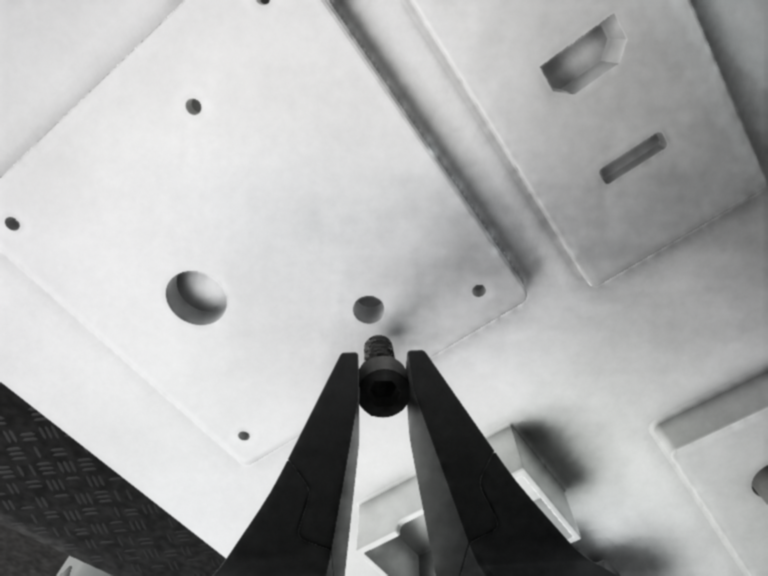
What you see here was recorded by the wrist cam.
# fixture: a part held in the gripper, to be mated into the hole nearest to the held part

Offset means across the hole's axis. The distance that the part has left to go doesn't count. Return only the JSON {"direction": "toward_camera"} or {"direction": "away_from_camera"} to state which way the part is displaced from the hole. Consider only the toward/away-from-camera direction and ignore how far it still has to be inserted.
{"direction": "away_from_camera"}

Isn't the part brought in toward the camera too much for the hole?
No

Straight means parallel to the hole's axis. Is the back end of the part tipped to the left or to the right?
right

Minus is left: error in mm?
3 mm

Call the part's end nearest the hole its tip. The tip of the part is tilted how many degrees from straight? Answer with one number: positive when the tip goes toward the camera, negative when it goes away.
-10.5°
